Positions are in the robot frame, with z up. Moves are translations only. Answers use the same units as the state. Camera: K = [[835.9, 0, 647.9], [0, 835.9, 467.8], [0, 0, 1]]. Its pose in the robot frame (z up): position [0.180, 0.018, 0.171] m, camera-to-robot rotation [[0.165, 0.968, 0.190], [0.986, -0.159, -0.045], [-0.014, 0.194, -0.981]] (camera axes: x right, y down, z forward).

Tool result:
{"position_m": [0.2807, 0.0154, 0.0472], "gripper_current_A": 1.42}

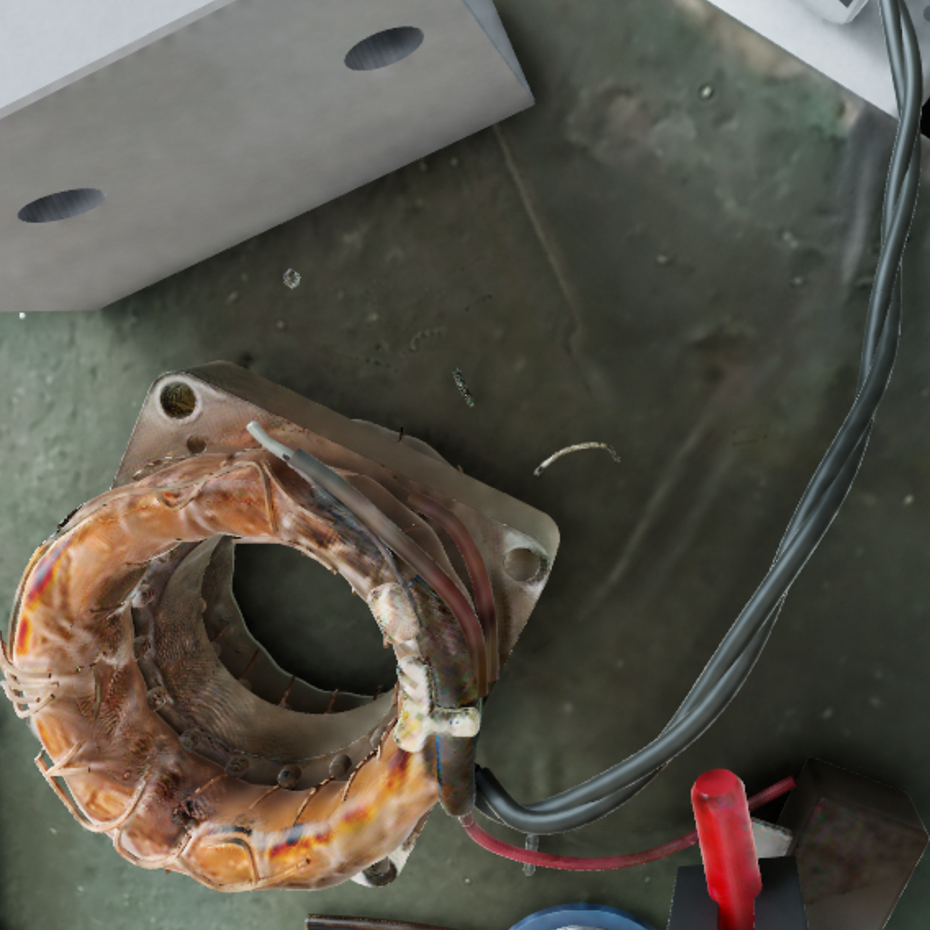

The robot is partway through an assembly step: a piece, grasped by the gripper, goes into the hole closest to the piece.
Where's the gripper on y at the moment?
0.0154 m
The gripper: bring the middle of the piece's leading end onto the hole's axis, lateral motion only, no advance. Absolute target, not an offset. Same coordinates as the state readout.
[0.2807, 0.0154, 0.0471]
